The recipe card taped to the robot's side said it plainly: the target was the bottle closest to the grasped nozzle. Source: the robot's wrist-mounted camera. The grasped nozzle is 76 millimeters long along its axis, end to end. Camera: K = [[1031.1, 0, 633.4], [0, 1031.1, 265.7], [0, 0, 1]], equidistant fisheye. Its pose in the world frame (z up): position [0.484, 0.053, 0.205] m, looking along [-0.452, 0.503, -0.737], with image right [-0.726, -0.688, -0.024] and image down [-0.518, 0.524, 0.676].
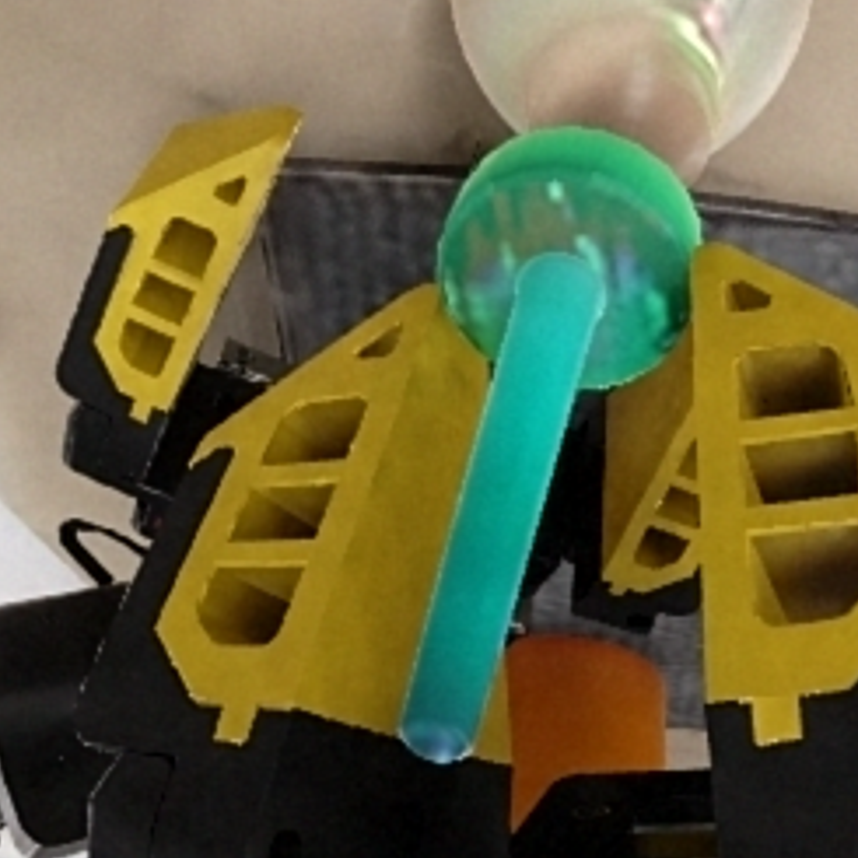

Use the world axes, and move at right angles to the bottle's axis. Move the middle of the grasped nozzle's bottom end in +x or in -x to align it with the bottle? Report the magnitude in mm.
+x, 1 mm
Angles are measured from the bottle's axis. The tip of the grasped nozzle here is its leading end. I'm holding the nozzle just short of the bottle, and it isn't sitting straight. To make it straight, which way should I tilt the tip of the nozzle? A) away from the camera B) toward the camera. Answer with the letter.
B
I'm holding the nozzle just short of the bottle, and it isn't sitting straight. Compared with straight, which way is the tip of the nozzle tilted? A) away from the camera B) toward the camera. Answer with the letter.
A
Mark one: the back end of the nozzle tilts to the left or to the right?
left
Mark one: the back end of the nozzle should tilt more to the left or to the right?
right
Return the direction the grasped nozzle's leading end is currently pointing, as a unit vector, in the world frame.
[-0.21, 0.09, -0.97]
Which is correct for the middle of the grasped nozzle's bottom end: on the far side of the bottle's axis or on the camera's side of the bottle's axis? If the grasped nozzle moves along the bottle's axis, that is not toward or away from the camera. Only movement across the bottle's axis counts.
Far side
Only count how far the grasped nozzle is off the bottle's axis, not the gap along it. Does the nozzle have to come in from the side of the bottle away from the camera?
Yes
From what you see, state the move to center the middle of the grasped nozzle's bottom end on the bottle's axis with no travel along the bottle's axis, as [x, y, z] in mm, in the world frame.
[0.5, -8.0, 0.0]
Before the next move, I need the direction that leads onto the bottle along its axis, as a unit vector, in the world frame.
[0.00, 0.00, -1.00]
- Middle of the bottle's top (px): [620, 142]
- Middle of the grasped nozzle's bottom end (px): [577, 239]
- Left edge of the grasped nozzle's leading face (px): [456, 224]
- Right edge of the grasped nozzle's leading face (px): [702, 256]
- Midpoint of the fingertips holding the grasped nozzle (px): [580, 284]
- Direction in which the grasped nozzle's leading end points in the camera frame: [0.11, -0.50, 0.86]
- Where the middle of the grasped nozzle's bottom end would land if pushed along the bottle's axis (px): [583, 178]
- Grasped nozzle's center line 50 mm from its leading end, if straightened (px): [546, 586]
